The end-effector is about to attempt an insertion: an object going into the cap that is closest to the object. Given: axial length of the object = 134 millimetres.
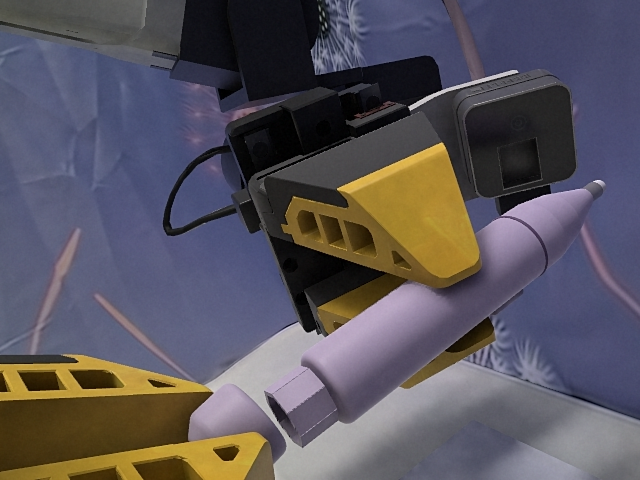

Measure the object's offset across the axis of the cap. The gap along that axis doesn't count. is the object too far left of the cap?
no
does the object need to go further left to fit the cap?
yes
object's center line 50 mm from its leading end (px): (425, 313)
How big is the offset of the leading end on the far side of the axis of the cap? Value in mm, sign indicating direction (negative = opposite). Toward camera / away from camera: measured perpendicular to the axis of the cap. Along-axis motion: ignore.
4.8
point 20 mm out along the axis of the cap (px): (315, 357)
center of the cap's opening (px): (258, 414)
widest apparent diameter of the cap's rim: 77 px
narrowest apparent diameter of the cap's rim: 11 px
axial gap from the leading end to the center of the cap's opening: 4.3 mm
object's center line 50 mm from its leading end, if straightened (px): (408, 291)
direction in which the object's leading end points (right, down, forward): [-0.79, 0.47, -0.39]
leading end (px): (282, 418)
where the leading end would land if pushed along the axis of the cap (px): (270, 431)
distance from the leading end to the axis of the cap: 7.0 mm
